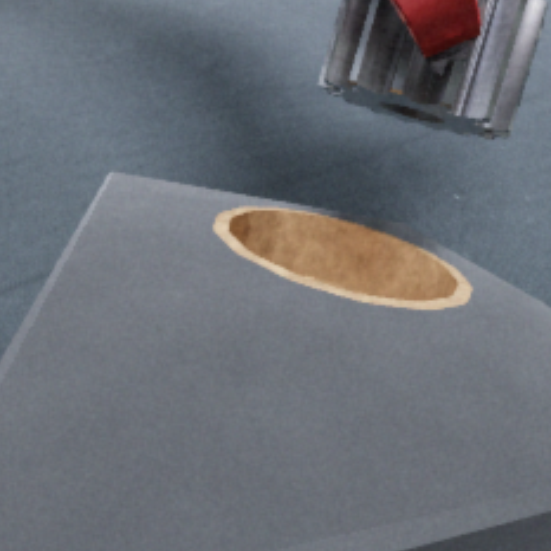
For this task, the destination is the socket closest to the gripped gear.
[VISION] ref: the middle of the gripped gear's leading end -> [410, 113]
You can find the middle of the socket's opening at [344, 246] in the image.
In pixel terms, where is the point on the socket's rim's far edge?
[353, 224]
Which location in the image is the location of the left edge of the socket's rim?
[236, 214]
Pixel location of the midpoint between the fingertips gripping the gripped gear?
[448, 72]
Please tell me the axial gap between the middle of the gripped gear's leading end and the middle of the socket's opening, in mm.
29.2
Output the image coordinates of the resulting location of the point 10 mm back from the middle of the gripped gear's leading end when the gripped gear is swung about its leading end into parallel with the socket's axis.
[423, 68]
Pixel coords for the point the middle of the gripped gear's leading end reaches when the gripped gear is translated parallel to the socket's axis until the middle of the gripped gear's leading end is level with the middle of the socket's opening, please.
[375, 239]
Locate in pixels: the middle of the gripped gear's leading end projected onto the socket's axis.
[385, 99]
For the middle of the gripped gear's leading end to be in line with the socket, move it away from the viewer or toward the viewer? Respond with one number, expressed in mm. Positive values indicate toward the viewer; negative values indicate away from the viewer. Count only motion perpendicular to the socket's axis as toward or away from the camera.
+13.5
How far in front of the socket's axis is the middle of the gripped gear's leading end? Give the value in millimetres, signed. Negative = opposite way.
-13.5
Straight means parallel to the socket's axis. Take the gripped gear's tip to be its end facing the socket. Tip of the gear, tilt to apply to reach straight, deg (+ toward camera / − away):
-2°
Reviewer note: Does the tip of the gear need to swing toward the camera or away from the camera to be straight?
The tip needs to swing 2° away from the camera.
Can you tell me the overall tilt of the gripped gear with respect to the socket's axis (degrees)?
2
